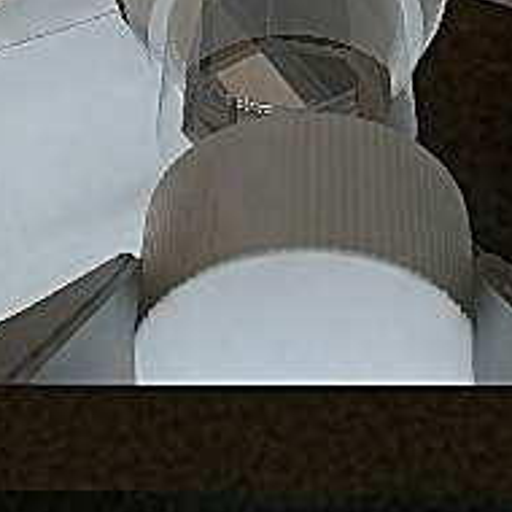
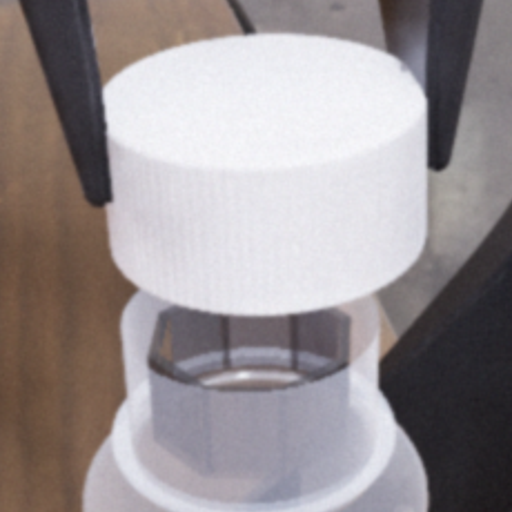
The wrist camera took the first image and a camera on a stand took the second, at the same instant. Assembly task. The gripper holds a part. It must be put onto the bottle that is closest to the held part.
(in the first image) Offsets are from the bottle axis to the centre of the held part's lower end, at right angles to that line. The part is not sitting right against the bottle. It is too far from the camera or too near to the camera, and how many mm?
Too far from the camera, by 2.0 mm.
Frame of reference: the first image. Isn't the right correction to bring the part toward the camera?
Yes
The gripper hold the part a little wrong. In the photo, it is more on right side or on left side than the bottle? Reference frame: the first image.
Right side
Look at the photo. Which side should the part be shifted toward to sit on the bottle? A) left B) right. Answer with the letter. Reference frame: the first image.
A
